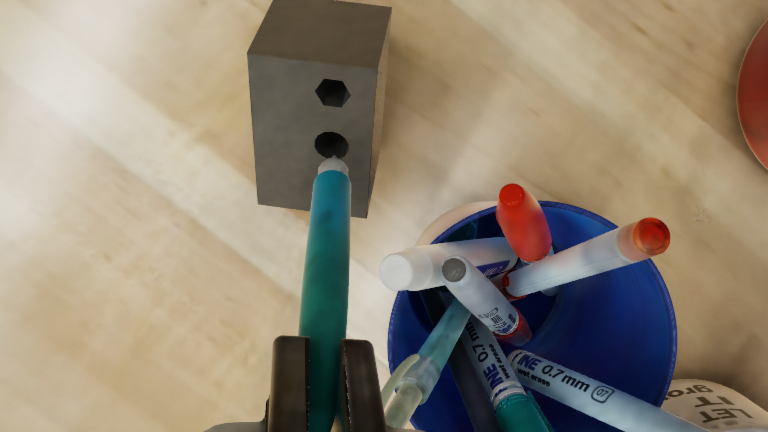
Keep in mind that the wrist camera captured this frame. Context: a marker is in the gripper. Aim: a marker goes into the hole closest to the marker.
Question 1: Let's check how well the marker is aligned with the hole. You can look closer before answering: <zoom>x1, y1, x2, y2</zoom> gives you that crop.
<zoom>270, 140, 390, 260</zoom>
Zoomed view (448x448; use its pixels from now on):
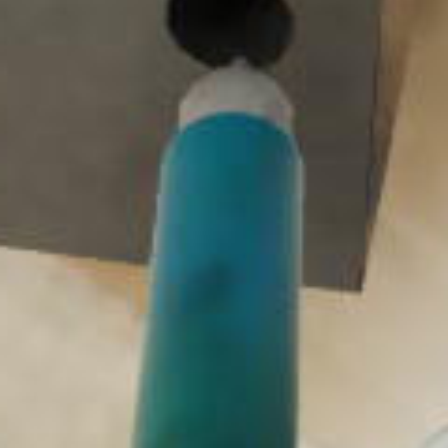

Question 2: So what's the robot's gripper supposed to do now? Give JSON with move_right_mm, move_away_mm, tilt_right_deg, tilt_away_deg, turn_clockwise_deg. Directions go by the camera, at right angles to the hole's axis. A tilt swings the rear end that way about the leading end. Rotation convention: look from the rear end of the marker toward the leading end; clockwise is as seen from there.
{"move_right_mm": -1.6, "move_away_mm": 0.5, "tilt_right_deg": -6, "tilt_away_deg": 7, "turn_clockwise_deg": 0}
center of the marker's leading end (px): (240, 61)
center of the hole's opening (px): (230, 21)
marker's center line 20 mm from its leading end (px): (230, 209)
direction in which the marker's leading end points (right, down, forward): [-0.02, -0.61, 0.79]

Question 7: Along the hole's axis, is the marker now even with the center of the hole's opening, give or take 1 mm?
no
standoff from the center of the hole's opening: 5.2 mm
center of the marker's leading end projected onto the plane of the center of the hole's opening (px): (250, 22)
